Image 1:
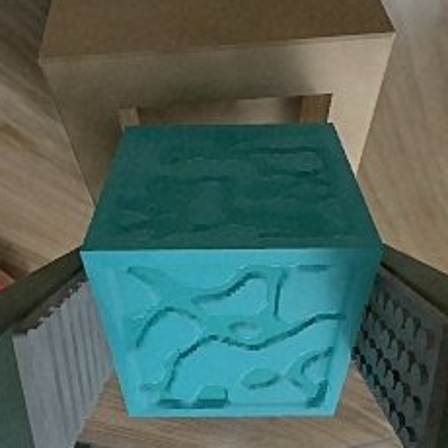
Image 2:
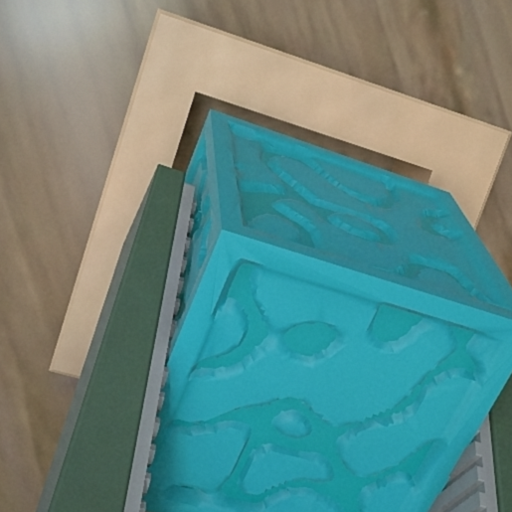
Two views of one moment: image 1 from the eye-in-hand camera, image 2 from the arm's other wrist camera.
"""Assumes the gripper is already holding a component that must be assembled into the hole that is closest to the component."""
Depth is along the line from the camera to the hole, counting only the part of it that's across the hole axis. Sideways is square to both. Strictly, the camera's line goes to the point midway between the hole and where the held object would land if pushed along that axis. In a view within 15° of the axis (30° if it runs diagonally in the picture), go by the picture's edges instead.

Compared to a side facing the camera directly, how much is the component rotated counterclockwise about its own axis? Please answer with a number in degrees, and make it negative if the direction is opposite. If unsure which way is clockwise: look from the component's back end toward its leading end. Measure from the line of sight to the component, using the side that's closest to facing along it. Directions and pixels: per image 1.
-1
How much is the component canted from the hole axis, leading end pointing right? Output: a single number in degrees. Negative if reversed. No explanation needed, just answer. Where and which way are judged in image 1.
3
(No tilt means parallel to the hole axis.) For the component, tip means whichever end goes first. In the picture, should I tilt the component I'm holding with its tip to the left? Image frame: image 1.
Yes
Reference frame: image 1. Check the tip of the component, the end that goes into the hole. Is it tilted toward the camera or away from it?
Away from it
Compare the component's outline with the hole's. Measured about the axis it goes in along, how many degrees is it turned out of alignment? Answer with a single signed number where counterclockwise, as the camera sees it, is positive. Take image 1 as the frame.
-2 degrees
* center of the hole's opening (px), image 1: [227, 185]
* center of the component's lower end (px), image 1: [229, 214]
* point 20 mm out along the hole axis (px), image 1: [232, 237]
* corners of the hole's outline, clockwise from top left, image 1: [116, 109], [332, 93], [305, 239], [153, 250]
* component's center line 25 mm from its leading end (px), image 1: [230, 271]
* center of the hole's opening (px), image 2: [277, 250]
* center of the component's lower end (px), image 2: [285, 262]
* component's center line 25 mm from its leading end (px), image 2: [300, 329]
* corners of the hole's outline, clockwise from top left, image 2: [195, 91], [432, 170], [351, 393], [120, 331]
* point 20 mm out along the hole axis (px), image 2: [289, 274]
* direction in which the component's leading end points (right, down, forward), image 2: [-0.12, -0.45, 0.88]
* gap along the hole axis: 11 mm
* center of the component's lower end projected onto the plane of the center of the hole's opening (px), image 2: [278, 249]
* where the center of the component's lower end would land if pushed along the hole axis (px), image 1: [226, 186]
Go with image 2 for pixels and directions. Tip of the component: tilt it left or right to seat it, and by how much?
Left by 7°
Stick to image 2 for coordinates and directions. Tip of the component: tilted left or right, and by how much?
Right by 7°
